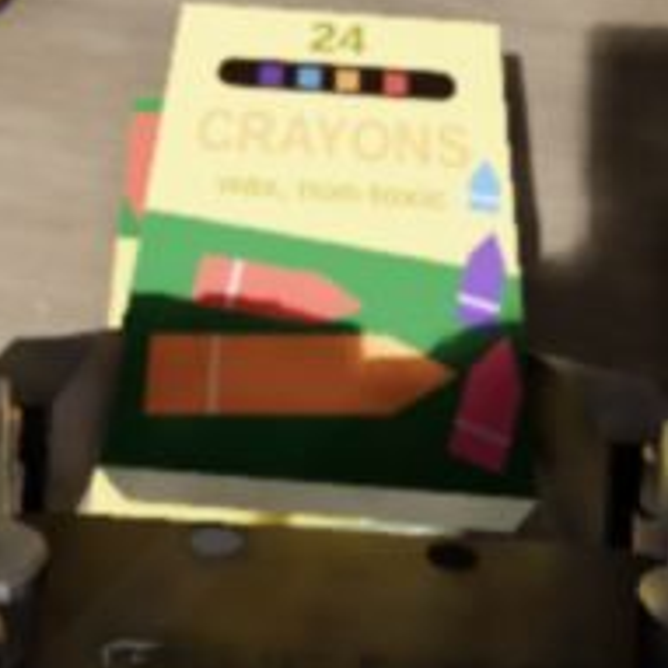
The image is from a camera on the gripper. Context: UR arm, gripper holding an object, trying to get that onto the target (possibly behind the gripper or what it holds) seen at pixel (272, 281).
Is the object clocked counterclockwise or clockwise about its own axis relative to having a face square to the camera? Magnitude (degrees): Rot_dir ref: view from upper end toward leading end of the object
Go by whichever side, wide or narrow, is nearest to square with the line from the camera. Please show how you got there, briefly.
Across its leading end, its midline runs from (166, 255) to (495, 278)
Square to the camera, that would run from (167, 247) to (495, 287)
So it's rolled about 3° counterclockwise
Final answer: 3° counterclockwise
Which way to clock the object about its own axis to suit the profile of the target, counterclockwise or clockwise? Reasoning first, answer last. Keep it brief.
Across its leading end, its midline runs from (166, 255) to (495, 278)
Matched to the target, that would run from (164, 268) to (493, 265)
So it's rolled about 5° clockwise
Final answer: counterclockwise
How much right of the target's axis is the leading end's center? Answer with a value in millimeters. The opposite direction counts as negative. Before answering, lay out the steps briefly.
Leading end at (330, 266), target at (272, 281)
Gap along the axis ≈ 10.1 mm
Pushed straight on, it lands at (327, 286)
Its miss has a component of 55.1 px right
Scale that way ≈ 4.66 px/mm
Offset = 55.1 / 4.66 = 11.8 mm
Final answer: 11.8
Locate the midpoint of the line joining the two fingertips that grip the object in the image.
(322, 349)
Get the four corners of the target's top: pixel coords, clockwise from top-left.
(131, 96), (411, 97), (458, 523), (84, 529)
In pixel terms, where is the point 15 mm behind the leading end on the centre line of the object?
(334, 232)
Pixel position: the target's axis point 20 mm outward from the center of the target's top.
(273, 239)
